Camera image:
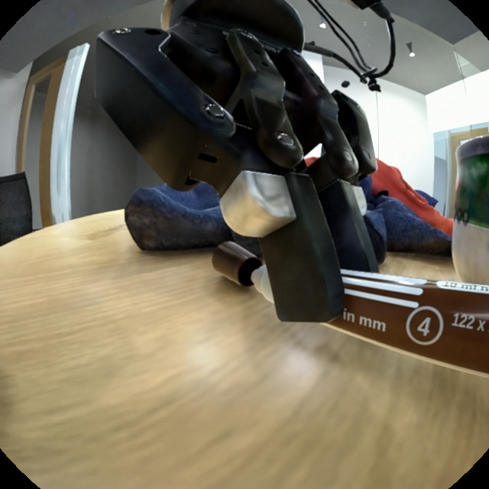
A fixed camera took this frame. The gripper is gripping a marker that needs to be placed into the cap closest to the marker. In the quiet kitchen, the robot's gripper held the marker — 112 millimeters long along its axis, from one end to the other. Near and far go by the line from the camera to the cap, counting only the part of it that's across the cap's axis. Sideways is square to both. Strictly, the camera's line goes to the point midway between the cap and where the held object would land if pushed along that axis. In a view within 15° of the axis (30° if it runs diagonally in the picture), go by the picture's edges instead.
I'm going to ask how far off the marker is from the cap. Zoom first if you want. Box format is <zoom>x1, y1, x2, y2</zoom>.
<zoom>200, 210, 300, 310</zoom>
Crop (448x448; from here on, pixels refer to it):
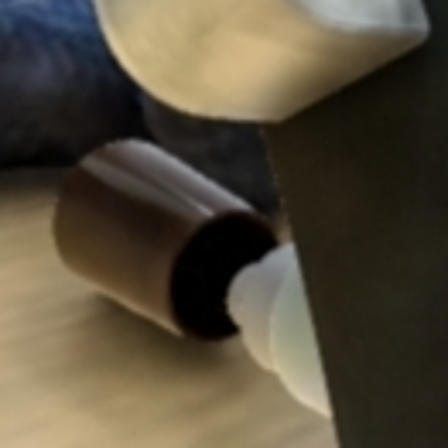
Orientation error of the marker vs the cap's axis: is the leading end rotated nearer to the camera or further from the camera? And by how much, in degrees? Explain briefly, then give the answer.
Leading end at [220, 291]
10 mm back along its center line: [273, 307]
If it were straight, that would be at [279, 327]
The difference has a component of 13.4 px nearer to the camera
At about 7.31 px/mm, that's 13.4 / 7.31 = 1.8 mm
Its tail end leans asin(1.8 / 10) = 10° that way, so its leading end points further from the camera
Final answer: further, 10°
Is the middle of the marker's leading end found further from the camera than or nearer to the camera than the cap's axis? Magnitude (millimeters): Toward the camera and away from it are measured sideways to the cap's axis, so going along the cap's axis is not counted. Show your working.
Leading end at [220, 291], cap at [226, 277]
Gap along the axis ≈ 1.8 mm
Pushed straight in, it lands at [210, 285]
Its miss has a component of 9.8 px nearer to the camera
Scale that way ≈ 7.09 px/mm
Offset = 9.8 / 7.09 = 1.4 mm
Final answer: nearer, 1.4 mm
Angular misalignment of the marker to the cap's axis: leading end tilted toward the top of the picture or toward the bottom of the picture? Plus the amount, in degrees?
down, 8°
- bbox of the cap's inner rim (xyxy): [170, 214, 278, 338]
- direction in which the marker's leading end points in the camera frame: [-0.49, -0.03, 0.87]
